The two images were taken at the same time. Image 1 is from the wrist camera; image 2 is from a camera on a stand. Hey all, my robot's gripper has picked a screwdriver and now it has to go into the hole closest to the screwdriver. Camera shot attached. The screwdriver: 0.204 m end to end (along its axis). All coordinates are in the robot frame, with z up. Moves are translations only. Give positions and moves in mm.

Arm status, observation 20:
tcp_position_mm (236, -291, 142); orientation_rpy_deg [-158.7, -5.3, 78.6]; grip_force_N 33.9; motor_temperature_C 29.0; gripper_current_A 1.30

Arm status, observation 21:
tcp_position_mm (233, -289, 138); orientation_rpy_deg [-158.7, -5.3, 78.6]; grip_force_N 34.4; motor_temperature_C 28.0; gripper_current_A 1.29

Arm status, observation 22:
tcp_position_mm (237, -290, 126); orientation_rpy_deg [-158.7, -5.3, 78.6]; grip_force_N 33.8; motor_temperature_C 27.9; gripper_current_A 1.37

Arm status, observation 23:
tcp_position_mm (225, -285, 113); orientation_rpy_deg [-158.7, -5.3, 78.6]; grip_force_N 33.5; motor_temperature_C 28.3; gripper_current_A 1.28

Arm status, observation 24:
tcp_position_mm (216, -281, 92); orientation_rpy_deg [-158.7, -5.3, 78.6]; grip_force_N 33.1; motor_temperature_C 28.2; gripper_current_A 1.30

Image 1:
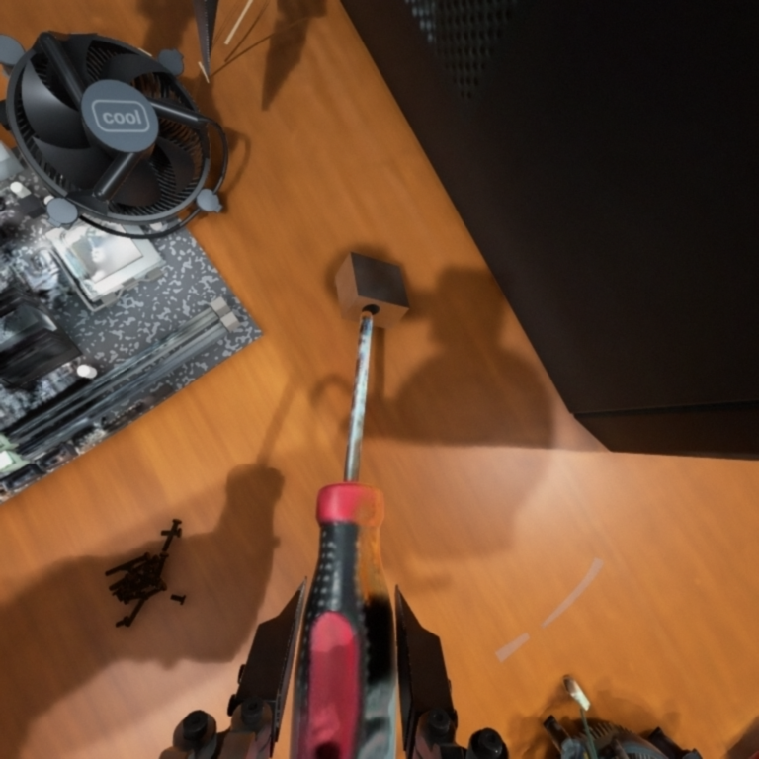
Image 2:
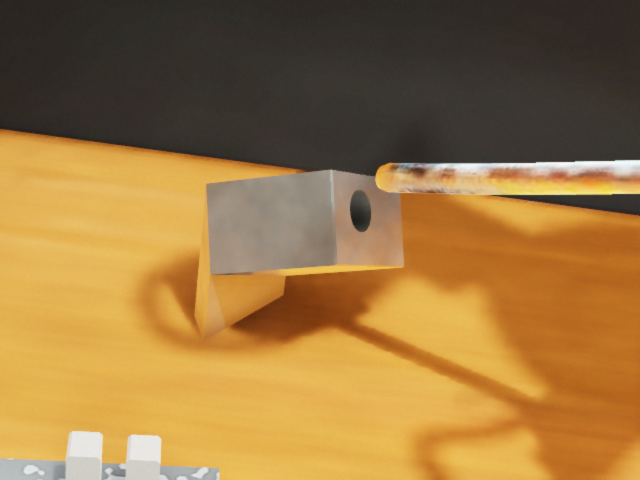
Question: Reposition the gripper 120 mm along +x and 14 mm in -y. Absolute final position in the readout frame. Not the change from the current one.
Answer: (336, -295, 92)
